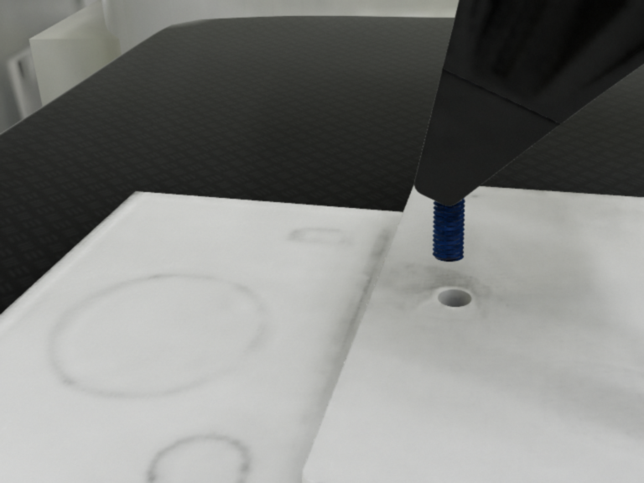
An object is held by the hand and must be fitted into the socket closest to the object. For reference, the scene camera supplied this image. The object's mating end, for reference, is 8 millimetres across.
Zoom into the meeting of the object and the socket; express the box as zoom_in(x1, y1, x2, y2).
zoom_in(350, 170, 520, 340)
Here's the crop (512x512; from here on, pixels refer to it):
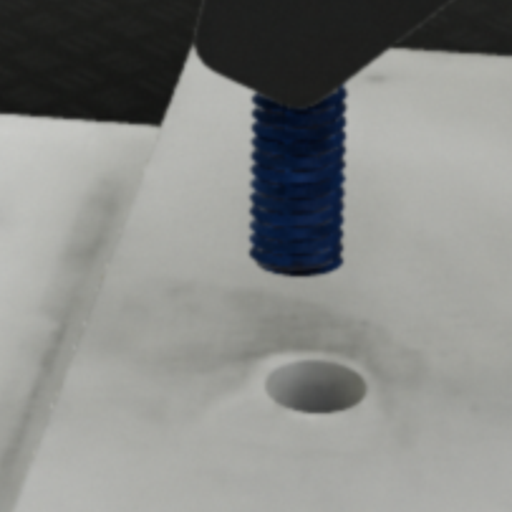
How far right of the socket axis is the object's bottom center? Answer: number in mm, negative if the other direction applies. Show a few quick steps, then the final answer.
Bottom at x=295, y=260, socket at x=315, y=385
Gap along the axis ≈ 12.9 mm
Pushed straight in, it lands at x=290, y=386
Its miss has a component of 24.4 px left
Scale that way ≈ 11.27 px/mm
Offset = 24.4 / 11.27 = 2.2 mm
Answer: -2.2
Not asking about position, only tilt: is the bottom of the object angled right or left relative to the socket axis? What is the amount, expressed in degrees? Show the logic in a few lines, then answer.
Bottom at x=295, y=260
10 mm back along its center line: x=298, y=151
If it were straight, that would be at x=299, y=156
The difference has a component of 2.2 px left
At about 11.8 px/mm, that's 2.2 / 11.8 = 0.2 mm
Its top leans asin(0.2 / 10) = 1° that way, so its bottom points right
Answer: 1° right
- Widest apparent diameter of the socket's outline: 100 px
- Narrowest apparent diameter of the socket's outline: 51 px
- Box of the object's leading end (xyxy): [248, 243, 343, 277]
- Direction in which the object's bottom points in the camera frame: [0.04, 0.94, 0.35]
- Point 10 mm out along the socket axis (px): x=319, y=287
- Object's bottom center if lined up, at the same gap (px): x=321, y=258
